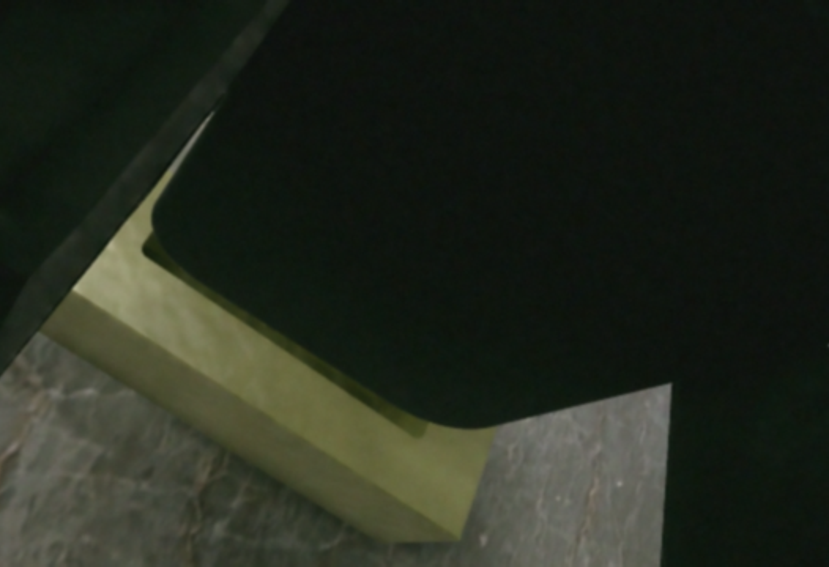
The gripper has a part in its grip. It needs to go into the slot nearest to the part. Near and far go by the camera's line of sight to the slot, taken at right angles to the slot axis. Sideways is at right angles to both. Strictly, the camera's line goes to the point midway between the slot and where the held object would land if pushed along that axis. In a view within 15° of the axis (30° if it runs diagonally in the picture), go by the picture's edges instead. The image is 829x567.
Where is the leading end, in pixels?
(309, 324)

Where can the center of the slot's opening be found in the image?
(302, 324)

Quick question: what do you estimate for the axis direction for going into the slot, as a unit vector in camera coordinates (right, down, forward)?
[-0.48, 0.30, 0.83]

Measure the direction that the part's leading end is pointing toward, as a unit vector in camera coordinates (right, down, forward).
[-0.47, 0.31, 0.83]

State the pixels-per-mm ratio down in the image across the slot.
4.3

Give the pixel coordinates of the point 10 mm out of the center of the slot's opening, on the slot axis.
(321, 313)

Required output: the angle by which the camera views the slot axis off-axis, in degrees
30

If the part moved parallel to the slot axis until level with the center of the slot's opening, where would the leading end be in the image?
(267, 348)

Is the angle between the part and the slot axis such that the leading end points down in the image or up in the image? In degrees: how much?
1° down

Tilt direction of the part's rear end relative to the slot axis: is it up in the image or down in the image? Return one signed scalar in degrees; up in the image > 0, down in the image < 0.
1

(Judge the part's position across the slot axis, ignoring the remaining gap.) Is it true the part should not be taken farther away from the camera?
No

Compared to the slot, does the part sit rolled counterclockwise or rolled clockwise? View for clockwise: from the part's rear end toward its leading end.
Counterclockwise

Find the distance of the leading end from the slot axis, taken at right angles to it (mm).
10.8
